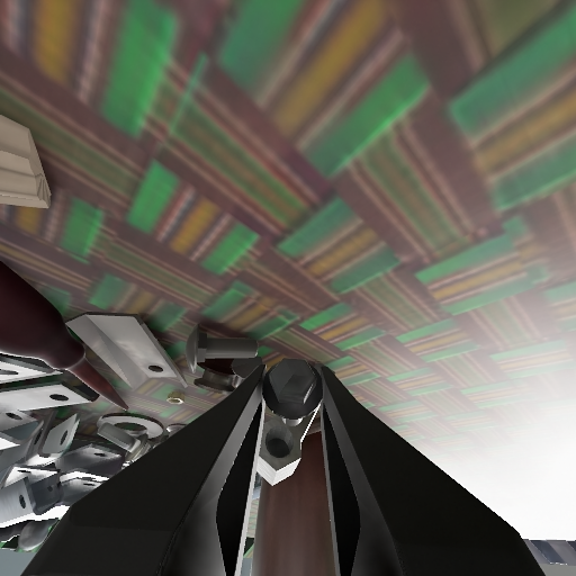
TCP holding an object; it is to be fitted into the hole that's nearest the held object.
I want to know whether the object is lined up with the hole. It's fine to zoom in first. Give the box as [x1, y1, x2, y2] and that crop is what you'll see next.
[210, 370, 330, 490]
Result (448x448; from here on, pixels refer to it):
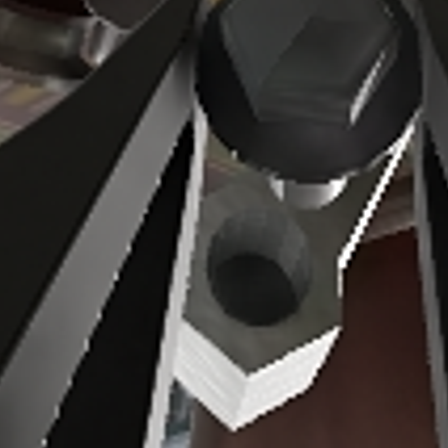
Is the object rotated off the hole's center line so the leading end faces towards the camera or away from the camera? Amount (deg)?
2° towards
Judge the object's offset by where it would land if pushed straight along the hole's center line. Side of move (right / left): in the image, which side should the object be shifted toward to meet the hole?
Left
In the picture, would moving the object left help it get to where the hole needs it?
Yes
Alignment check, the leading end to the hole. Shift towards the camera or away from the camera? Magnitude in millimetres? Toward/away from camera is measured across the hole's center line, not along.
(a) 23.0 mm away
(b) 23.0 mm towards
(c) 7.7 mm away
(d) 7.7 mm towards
d
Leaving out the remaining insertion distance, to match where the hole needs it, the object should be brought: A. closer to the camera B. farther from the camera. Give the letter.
A
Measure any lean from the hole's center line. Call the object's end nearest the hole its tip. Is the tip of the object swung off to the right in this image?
Yes.
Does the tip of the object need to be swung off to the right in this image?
No.
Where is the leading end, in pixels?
[307, 169]
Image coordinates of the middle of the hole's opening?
[259, 264]
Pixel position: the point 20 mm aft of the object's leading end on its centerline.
[308, 93]
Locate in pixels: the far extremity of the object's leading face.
[317, 129]
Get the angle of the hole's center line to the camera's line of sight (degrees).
15
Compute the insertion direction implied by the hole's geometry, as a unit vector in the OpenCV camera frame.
[-0.10, 0.72, 0.69]
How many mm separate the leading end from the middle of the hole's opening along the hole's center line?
Unclear from nearly end-on: roughly 9 to 25 mm. A look from the side would settle it.
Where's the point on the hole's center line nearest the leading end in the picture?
[269, 225]
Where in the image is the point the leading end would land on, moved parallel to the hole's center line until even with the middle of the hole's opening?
[294, 211]
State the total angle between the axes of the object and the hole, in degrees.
7
